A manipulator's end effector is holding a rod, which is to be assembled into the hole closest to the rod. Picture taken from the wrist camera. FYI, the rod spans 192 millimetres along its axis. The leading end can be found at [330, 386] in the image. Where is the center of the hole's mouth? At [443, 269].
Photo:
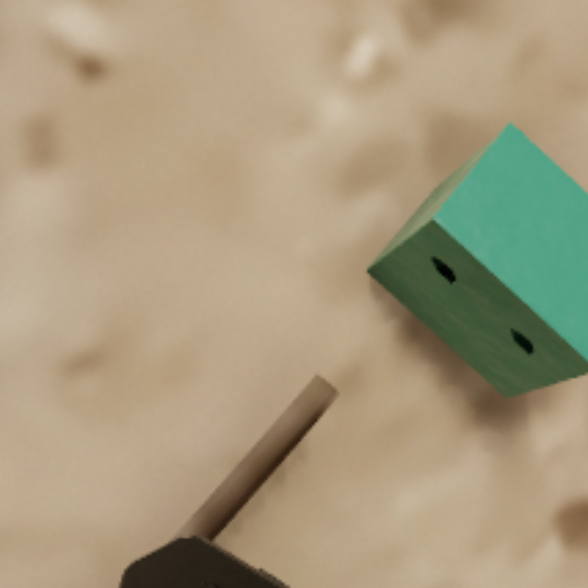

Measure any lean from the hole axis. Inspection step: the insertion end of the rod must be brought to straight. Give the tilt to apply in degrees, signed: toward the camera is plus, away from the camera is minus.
-5°
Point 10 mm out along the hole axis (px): [401, 320]
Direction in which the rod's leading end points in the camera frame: [0.66, -0.70, 0.25]
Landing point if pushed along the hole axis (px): [433, 261]
